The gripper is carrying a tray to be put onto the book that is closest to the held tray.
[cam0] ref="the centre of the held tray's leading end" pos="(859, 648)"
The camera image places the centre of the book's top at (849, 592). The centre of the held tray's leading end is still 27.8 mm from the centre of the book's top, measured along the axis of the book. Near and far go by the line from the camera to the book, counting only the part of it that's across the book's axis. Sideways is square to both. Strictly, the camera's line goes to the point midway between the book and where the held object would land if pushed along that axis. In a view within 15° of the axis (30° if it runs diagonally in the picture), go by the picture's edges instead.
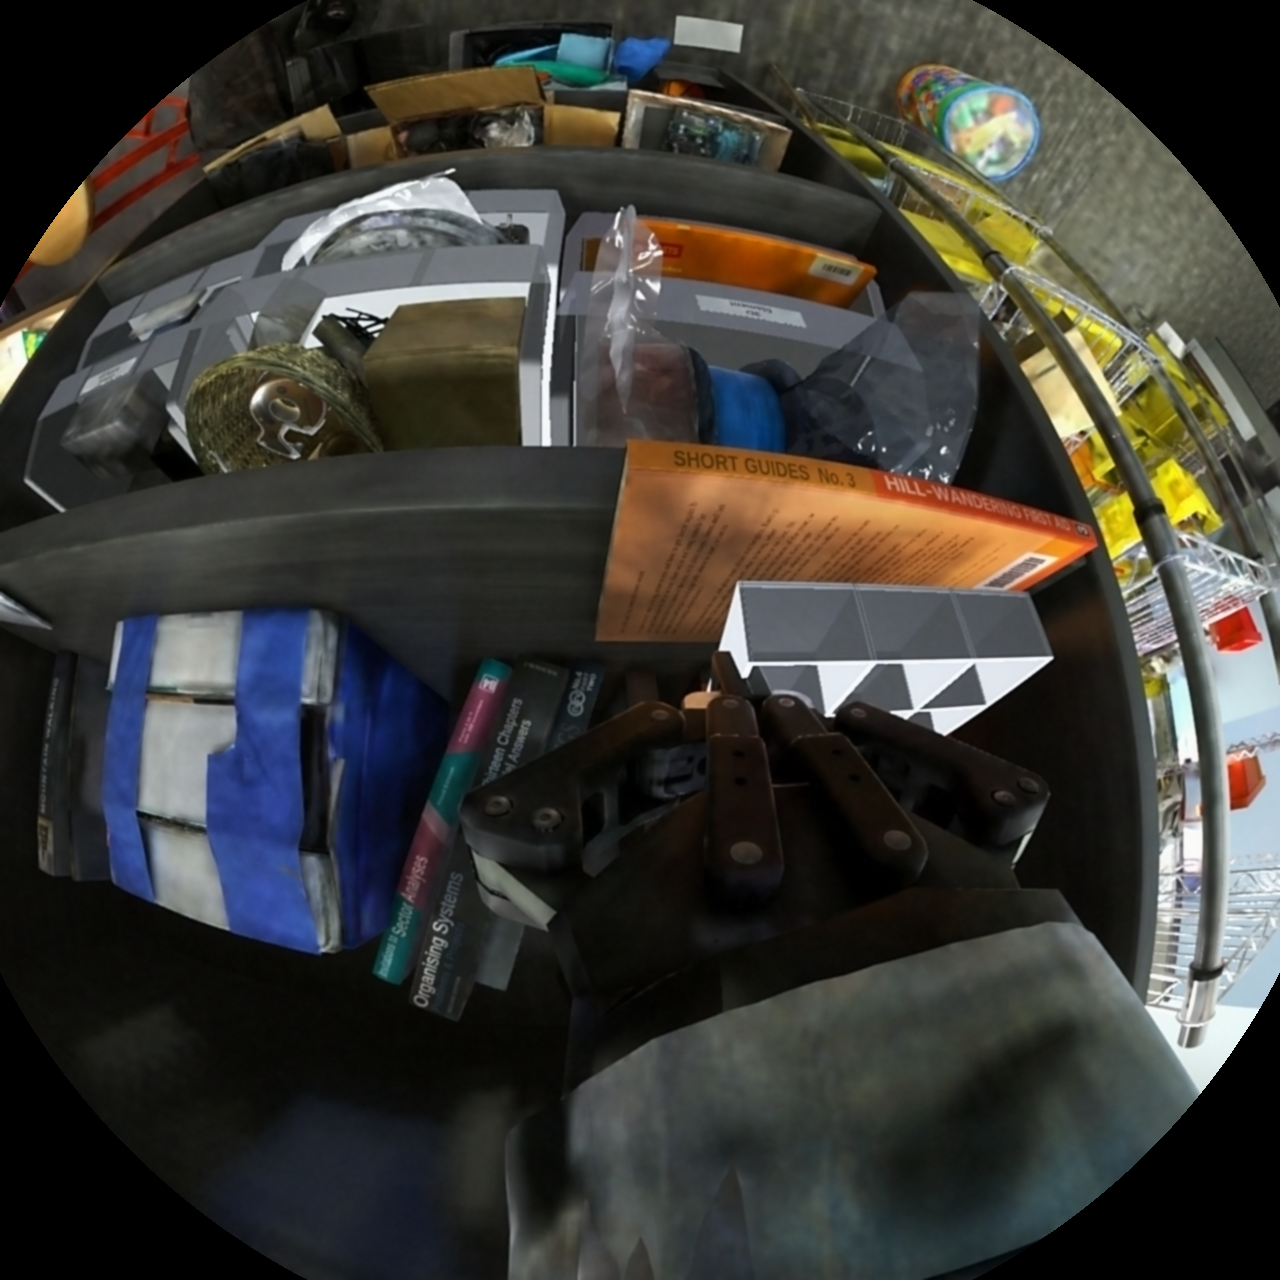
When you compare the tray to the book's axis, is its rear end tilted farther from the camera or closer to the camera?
closer
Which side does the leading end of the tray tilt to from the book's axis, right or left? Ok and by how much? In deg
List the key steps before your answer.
Leading end at (859, 648)
20 mm back along its center line: (868, 693)
If it were straight, that would be at (866, 696)
The difference has a component of 2.0 px right
At about 2.49 px/mm, that's 2.0 / 2.49 = 0.8 mm
Its rear end leans asin(0.8 / 20) = 2° that way, so its leading end points left
Final answer: left, 2°
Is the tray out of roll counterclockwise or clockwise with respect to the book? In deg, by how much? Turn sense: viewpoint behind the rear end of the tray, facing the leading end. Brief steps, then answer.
Across its leading end, its midline runs from (718, 649) to (971, 646)
Matched to the book, that would run from (723, 638) to (960, 655)
So it's rolled about 9° counterclockwise
Final answer: counterclockwise, 9°
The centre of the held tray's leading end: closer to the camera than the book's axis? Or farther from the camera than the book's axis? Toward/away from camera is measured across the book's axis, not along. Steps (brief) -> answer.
Leading end at (859, 648), book at (849, 592)
Gap along the axis ≈ 27.8 mm
Pushed straight on, it lands at (847, 584)
Its miss has a component of 7.9 px closer to the camera
Scale that way ≈ 0.84 px/mm
Offset = 7.9 / 0.84 = 9.4 mm
Final answer: closer
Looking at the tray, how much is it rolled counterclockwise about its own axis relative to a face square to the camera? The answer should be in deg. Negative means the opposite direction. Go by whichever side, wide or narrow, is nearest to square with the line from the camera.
-27
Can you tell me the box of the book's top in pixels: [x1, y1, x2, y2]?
[597, 485, 1085, 642]
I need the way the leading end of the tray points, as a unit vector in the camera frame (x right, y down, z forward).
[0.00, -0.88, 0.48]
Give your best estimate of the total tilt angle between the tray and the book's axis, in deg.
11°
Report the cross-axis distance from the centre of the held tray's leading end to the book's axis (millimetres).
9.5 mm
